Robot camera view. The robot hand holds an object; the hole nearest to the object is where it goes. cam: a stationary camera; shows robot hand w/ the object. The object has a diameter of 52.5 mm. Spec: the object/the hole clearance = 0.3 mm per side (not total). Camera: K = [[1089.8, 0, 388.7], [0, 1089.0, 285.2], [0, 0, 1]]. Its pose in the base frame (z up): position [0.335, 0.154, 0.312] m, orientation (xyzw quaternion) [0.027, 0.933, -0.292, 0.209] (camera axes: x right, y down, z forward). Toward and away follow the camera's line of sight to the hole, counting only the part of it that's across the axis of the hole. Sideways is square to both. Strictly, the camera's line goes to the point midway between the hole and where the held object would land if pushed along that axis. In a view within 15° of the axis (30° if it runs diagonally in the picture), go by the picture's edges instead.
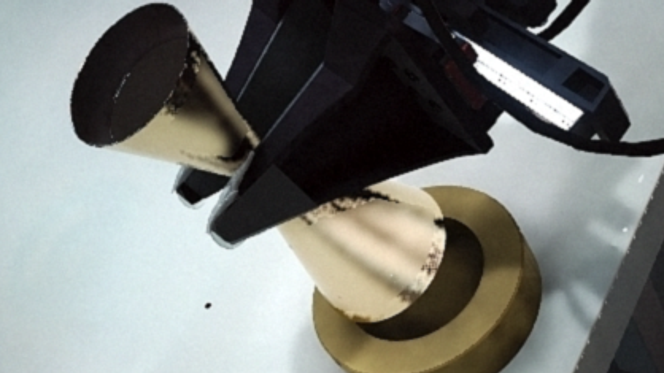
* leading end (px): [380, 252]
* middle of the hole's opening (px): [413, 276]
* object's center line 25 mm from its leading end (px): [339, 223]
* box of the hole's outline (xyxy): [346, 215, 483, 341]
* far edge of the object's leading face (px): [347, 208]
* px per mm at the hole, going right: 2.8
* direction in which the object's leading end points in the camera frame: [0.54, 0.36, 0.76]
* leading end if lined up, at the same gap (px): [396, 252]
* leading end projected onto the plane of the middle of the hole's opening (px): [398, 275]
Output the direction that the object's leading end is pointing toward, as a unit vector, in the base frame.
[-0.14, -0.16, -0.98]
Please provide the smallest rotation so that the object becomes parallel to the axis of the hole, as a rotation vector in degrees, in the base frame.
[9, -8, 0]
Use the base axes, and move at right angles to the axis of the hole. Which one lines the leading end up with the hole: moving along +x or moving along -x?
-x
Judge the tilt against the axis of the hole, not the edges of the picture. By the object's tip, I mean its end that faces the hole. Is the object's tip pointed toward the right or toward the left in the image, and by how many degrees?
Toward the right, 12°
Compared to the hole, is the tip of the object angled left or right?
Right.
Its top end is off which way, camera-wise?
Toward the camera.
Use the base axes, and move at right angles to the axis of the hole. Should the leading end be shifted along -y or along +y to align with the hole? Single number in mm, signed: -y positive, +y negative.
-1.6
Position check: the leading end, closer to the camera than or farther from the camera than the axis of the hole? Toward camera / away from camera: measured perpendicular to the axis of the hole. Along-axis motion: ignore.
farther
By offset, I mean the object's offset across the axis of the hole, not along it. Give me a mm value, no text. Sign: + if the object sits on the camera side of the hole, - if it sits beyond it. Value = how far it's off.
-4.6
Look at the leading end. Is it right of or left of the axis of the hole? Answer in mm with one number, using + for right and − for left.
-4.4
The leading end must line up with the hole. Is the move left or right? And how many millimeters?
4.4 mm right
